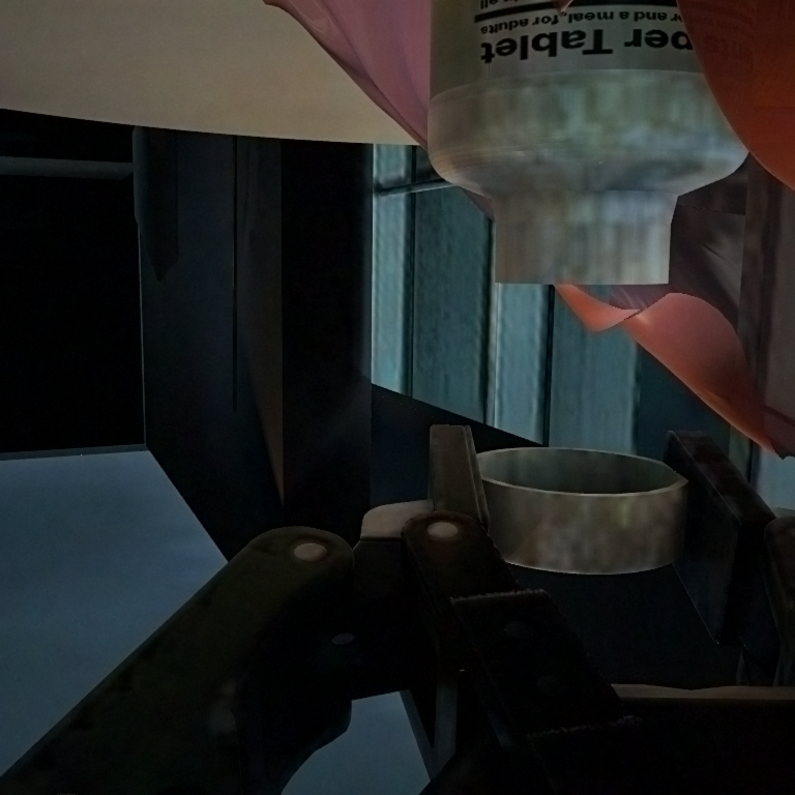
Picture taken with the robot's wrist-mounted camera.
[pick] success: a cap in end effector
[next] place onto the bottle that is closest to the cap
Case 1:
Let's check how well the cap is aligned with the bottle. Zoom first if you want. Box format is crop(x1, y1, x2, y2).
crop(380, 250, 760, 630)
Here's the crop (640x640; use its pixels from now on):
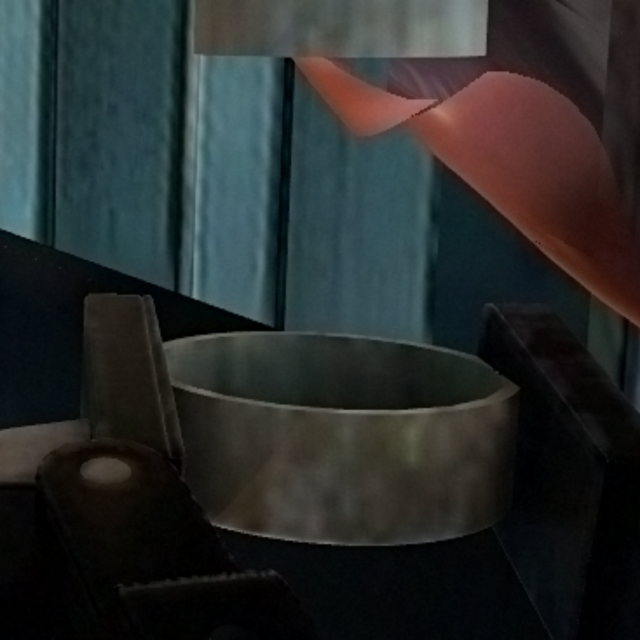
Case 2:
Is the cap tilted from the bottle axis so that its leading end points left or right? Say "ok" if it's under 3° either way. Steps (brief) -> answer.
Leading end at (325, 367)
10 mm back along its center line: (320, 460)
If it were straight, that would be at (322, 459)
The difference has a component of 1.9 px left
At about 9.61 px/mm, that's 1.9 / 9.61 = 0.2 mm
Its tail end leans asin(0.2 / 10) = 1° that way, so its leading end points right
Answer: ok
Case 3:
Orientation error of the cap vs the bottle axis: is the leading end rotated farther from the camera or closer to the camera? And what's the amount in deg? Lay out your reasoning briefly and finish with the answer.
Leading end at (325, 367)
10 mm back along its center line: (320, 460)
If it were straight, that would be at (322, 459)
The difference has a component of 0.2 px closer to the camera
At about 2.62 px/mm, that's 0.2 / 2.62 = 0.1 mm
Its tail end leans asin(0.1 / 10) = 1° that way, so its leading end points farther from the camera
Answer: Farther, 1°
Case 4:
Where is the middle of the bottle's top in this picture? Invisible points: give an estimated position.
(337, 54)
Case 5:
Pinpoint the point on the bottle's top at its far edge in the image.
(337, 51)
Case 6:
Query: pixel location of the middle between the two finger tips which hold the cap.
(307, 378)
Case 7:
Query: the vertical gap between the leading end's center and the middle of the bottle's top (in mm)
32.5 mm
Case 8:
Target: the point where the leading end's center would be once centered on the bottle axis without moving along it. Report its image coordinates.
(328, 348)
